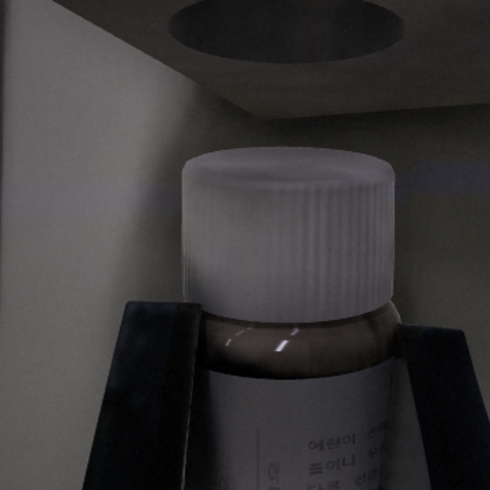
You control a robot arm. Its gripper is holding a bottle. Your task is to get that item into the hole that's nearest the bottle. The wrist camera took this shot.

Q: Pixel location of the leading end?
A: (289, 161)
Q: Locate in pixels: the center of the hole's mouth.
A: (288, 31)
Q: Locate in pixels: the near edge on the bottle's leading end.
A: (289, 181)
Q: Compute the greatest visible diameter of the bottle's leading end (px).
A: 213
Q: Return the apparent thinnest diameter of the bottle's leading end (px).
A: 36
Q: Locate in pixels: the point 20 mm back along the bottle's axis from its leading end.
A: (288, 350)
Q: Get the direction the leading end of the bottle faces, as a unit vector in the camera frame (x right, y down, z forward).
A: [0.03, -0.97, -0.25]
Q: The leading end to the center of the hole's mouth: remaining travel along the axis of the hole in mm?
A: 13.3 mm
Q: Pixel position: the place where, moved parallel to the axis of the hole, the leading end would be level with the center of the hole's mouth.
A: (288, 31)
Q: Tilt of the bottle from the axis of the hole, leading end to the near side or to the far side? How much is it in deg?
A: 20° to the near side
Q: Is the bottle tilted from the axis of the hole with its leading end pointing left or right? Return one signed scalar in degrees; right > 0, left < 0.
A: 1
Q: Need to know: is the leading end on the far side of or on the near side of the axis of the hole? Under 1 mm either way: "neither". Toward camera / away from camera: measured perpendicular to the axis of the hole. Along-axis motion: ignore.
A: neither
